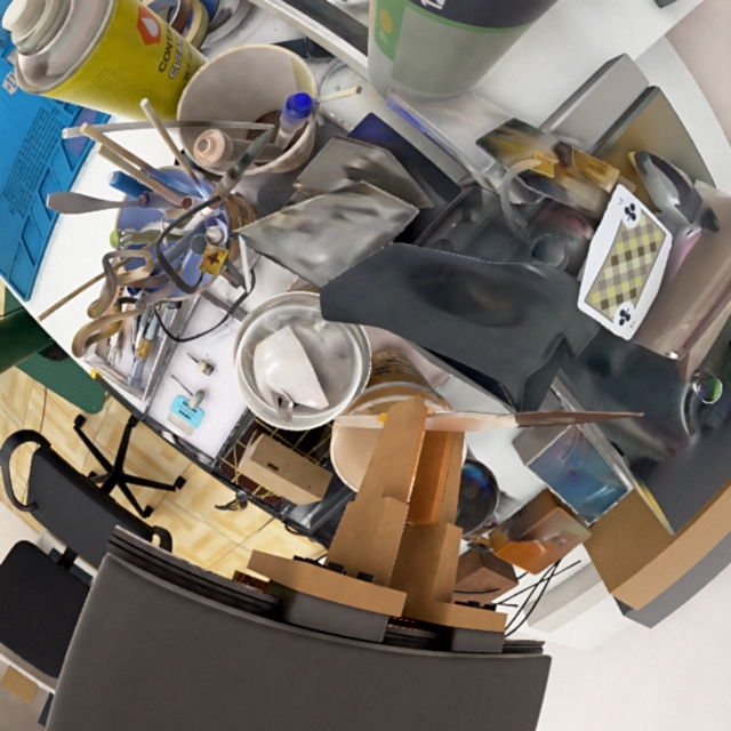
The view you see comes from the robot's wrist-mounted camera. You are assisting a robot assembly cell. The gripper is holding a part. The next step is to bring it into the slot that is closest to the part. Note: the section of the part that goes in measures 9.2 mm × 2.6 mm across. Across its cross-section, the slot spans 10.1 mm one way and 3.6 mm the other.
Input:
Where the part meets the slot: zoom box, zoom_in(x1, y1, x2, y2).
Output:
zoom_in(210, 380, 350, 520)
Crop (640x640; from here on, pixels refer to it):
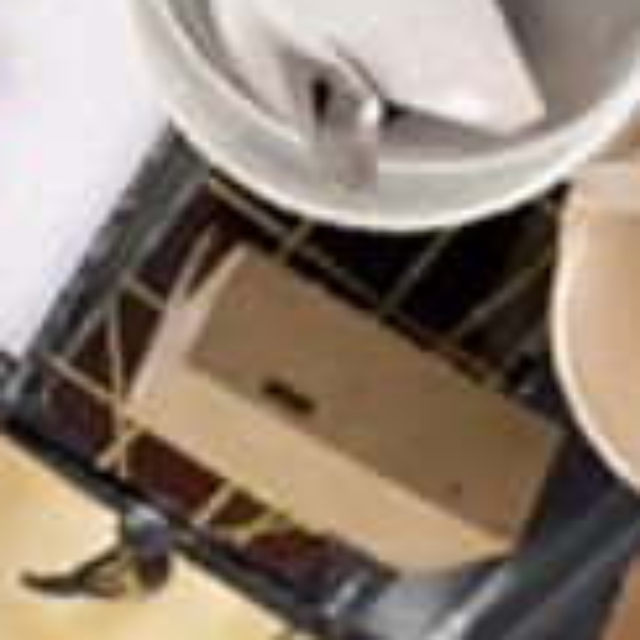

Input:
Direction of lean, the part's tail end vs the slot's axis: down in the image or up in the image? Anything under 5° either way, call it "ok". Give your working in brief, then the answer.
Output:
Leading end at [586, 185]
10 mm back along its center line: [621, 185]
If it were straight, that would be at [627, 158]
The difference has a component of 27.1 px down in the image
At about 8.52 px/mm, that's 27.1 / 8.52 = 3.2 mm
Its tail end leans asin(3.2 / 10) = 19° that way, so its leading end points up in the image
Final answer: down

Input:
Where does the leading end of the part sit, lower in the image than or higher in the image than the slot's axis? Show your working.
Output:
Leading end at [586, 185], slot at [289, 397]
Gap along the axis ≈ 120.4 mm
Pushed straight in, it lands at [282, 388]
Its miss has a component of 8.4 px up in the image
Scale that way ≈ 5.49 px/mm
Offset = 8.4 / 5.49 = 1.5 mm
Final answer: higher

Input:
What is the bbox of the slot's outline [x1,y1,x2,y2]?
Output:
[262, 377, 314, 418]

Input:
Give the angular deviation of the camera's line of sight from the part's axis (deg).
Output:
22°

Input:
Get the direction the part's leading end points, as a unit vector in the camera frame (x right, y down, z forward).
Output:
[-0.45, 0.13, 0.89]

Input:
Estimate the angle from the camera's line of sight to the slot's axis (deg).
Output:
20°
